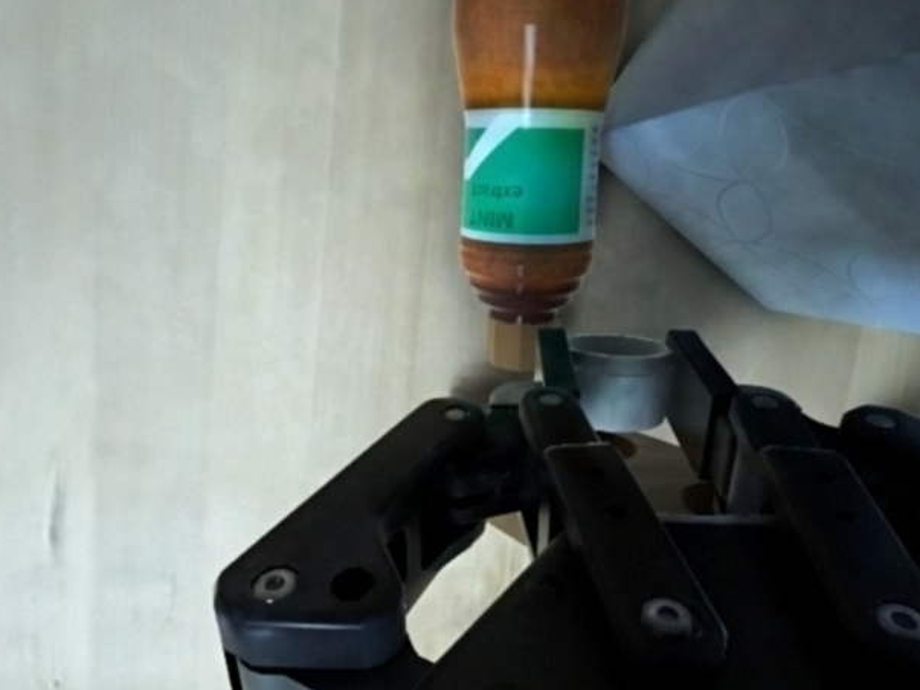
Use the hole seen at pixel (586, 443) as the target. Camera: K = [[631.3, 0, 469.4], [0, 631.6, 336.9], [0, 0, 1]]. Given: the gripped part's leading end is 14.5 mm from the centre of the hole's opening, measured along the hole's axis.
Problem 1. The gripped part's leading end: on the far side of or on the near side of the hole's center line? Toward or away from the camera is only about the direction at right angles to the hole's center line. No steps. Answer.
Near side
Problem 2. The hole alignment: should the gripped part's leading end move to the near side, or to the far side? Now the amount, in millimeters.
Far side, 19.2 mm
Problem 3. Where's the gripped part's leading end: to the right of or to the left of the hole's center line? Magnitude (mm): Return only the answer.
Right, 6.0 mm
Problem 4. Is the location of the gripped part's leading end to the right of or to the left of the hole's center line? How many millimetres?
Right, 6.0 mm
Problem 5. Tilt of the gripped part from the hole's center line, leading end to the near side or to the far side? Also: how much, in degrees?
Far side, 1°
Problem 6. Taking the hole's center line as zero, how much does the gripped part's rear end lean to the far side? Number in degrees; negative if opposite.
-1
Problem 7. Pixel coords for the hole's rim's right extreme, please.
(638, 449)
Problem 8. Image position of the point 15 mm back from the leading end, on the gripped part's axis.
(613, 362)
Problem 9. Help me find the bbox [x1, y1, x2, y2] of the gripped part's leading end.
[557, 401, 664, 435]
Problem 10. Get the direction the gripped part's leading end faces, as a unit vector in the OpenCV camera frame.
[-0.02, 0.98, 0.19]
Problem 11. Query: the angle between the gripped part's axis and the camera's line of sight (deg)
72°
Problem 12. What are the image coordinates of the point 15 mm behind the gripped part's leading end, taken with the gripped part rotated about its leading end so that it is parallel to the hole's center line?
(613, 361)
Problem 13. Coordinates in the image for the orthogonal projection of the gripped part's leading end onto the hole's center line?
(589, 397)
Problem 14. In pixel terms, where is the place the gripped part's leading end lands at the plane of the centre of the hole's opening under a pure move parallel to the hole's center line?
(606, 469)
